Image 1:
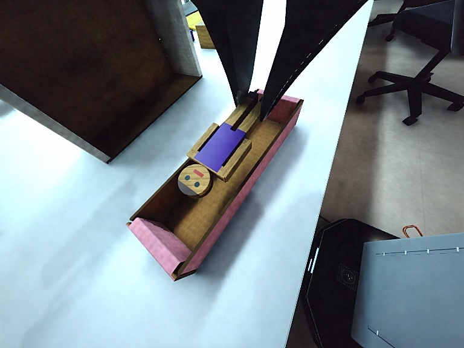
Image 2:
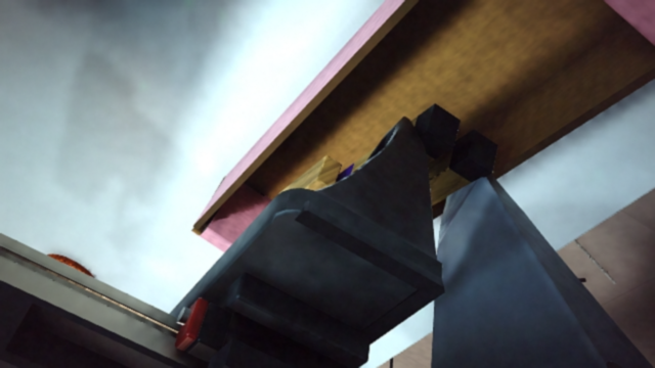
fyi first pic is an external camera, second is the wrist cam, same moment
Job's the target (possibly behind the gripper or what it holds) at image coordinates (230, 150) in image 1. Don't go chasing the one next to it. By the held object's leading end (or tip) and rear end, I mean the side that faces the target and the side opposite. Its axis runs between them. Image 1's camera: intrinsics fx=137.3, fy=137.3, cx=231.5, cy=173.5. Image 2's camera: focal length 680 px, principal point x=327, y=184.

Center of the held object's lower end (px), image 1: x=228, y=145
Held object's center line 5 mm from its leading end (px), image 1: x=227, y=141
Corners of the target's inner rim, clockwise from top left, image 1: x=254, y=92, x=299, y=103, x=182, y=265, x=135, y=215
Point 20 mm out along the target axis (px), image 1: x=226, y=133
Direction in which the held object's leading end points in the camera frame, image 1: [0.11, 0.36, 0.93]
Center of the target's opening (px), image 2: x=373, y=163
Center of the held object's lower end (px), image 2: x=363, y=192
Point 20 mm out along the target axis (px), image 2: x=354, y=211
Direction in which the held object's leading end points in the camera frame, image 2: [0.29, -0.80, 0.53]
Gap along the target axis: 10 mm
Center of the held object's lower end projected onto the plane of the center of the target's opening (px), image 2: x=372, y=169
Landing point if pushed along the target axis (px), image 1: x=229, y=153

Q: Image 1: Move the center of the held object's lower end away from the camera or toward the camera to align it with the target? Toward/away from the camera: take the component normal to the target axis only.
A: Away

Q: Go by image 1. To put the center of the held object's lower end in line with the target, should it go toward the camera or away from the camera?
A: Away

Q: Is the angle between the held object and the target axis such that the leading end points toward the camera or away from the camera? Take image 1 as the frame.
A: Away

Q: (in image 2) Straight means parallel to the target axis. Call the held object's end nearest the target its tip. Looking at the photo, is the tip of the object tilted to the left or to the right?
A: To the left.

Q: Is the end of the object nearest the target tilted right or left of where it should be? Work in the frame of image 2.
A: left
